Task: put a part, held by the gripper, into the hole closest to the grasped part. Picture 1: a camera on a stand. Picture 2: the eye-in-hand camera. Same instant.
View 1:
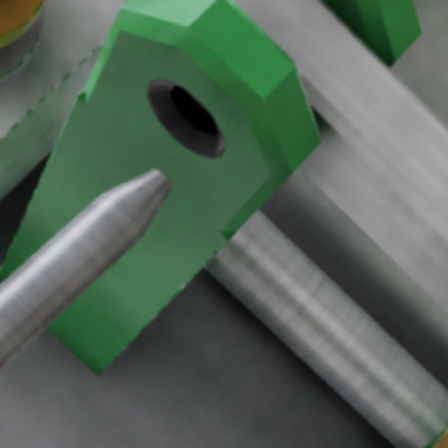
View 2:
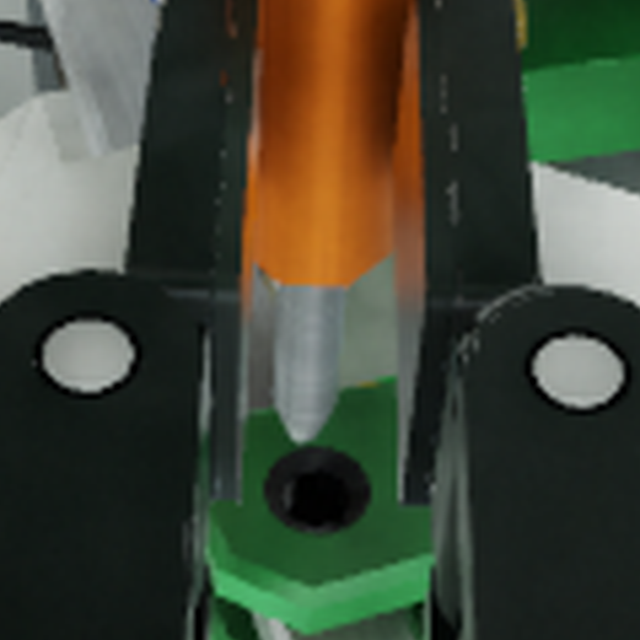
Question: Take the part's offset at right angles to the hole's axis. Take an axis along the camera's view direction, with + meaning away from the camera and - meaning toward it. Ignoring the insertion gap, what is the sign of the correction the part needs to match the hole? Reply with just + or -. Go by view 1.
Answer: +
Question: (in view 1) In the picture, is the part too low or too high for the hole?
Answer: It's too low in the picture.
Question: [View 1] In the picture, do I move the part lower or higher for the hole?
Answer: Move it higher in the picture.
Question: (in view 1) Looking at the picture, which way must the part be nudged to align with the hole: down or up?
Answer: Up
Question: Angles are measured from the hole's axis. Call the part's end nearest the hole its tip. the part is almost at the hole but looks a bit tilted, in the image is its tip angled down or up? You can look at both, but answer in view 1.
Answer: its tip is angled down.
